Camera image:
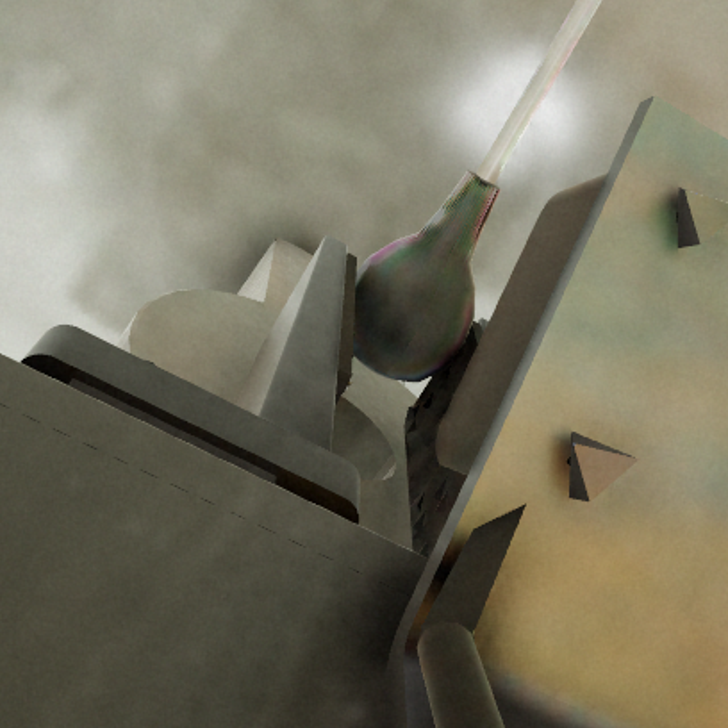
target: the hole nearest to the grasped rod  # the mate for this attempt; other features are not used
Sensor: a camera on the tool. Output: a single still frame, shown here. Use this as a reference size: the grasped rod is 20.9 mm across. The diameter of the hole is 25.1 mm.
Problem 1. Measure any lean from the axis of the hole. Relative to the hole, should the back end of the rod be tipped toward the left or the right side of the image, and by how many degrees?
Toward the right side, 6 degrees
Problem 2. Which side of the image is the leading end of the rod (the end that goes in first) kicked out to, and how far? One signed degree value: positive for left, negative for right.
-6°
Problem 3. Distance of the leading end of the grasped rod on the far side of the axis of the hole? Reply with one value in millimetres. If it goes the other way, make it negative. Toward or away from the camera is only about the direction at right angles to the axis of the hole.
-1.8
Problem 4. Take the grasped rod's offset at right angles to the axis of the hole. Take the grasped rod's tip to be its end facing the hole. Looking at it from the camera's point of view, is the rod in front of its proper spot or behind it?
front
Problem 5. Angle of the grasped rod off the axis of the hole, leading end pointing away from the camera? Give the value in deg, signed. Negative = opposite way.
-2
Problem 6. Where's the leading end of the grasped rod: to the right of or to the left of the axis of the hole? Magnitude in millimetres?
left, 0.4 mm
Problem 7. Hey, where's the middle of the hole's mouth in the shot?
(333, 426)
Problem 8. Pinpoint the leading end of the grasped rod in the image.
(375, 366)
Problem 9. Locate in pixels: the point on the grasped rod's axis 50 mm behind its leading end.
(532, 98)
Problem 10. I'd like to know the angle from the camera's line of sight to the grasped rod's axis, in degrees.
72°
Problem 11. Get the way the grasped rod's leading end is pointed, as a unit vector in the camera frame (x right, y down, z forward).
[-0.50, 0.85, 0.15]
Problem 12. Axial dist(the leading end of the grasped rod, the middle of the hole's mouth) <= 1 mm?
no
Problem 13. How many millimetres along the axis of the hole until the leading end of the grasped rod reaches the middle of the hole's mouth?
13.5 mm
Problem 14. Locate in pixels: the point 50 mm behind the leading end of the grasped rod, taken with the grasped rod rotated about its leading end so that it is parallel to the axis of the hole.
(559, 117)
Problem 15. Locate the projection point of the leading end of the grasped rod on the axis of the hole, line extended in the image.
(379, 364)
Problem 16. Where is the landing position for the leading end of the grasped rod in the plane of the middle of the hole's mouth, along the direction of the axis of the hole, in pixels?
(329, 429)
